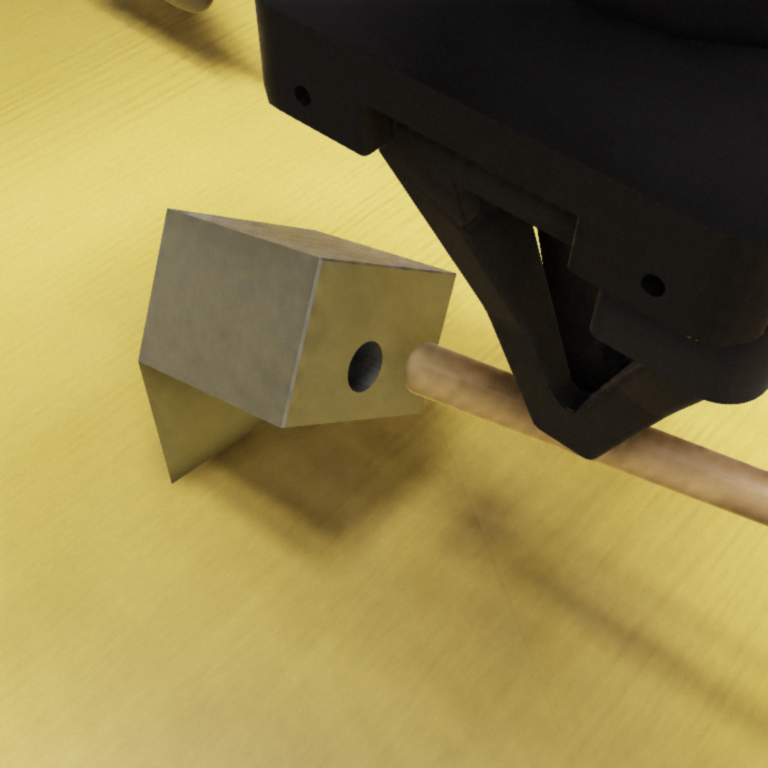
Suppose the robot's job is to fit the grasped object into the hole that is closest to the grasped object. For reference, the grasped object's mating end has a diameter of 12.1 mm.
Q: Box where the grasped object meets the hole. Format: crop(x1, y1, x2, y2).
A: crop(250, 210, 520, 480)
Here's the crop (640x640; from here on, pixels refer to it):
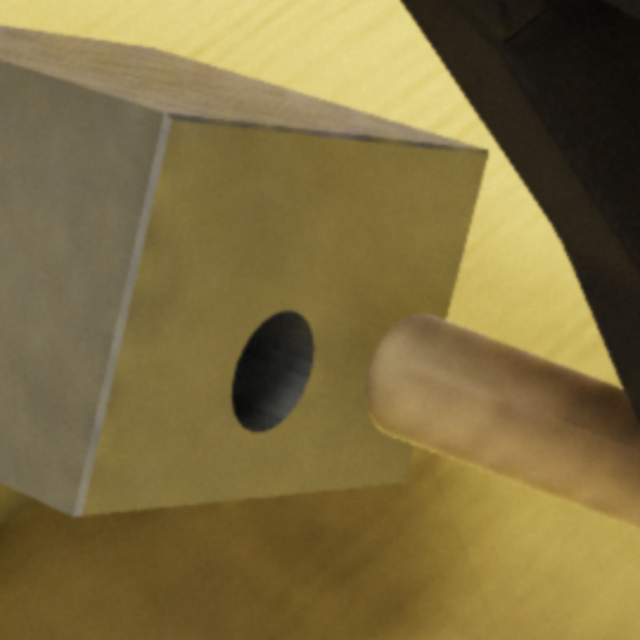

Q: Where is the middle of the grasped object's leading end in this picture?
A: (393,368)

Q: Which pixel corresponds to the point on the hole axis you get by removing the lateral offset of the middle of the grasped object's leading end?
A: (385,416)

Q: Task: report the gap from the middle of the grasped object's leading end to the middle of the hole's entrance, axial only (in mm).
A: 14.1

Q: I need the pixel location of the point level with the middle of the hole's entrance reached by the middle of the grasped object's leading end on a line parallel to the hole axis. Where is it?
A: (280,325)

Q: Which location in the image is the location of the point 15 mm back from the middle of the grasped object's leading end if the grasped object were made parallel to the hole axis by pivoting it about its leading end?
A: (522,417)

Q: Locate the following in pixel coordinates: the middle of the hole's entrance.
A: (273,372)

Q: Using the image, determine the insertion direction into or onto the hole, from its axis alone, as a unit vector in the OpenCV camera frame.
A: [-0.78, -0.31, 0.55]

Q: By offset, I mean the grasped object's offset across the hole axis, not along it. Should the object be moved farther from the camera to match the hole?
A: Yes

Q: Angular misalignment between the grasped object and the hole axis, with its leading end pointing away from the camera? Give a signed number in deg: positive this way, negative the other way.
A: 1

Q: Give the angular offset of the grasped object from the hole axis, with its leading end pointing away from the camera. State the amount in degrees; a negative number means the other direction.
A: 1

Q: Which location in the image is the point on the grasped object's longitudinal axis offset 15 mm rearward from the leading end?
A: (521,418)

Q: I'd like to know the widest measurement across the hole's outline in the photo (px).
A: 128

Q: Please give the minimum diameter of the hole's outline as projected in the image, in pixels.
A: 72

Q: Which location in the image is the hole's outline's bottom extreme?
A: (250,431)

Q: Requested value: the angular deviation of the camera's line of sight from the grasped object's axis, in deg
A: 58

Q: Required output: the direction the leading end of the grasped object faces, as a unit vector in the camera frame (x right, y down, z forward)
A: [-0.77, -0.32, 0.56]
